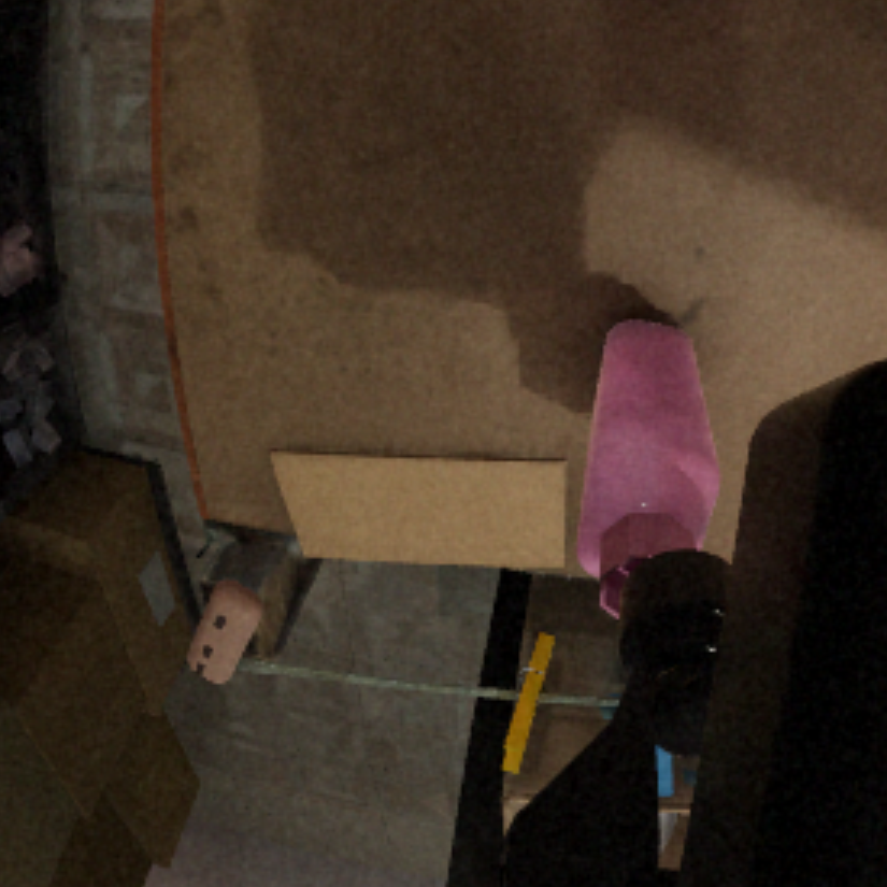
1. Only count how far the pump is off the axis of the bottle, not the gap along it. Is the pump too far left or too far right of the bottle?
right
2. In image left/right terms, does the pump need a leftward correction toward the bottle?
Yes
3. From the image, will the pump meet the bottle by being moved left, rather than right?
Yes
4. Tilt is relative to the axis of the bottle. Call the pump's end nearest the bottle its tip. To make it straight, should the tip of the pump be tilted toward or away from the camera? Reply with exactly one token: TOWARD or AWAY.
TOWARD
